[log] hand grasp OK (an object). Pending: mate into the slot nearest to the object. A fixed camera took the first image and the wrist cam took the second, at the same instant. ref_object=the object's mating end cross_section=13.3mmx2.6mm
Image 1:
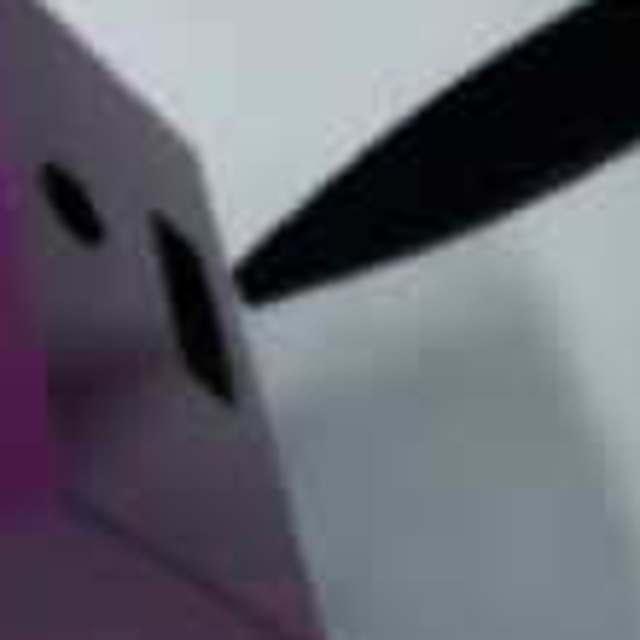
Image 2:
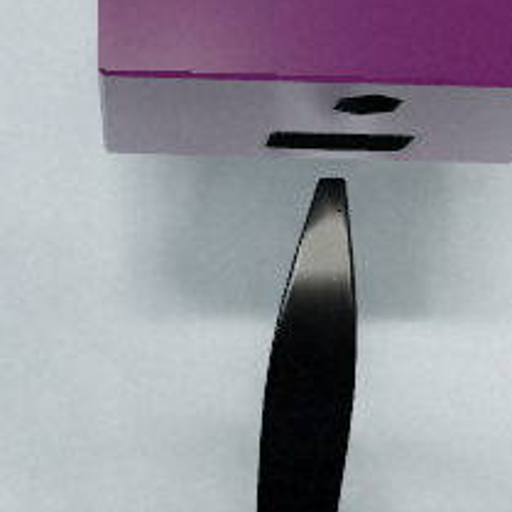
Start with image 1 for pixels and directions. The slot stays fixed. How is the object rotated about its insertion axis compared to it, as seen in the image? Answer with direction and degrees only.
counterclockwise 8 degrees
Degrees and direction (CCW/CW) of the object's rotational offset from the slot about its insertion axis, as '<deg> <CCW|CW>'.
8 CCW
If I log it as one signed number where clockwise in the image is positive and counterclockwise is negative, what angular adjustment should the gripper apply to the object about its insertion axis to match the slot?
8°
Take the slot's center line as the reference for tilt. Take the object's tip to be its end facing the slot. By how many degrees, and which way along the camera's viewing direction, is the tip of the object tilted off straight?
2° away from the camera
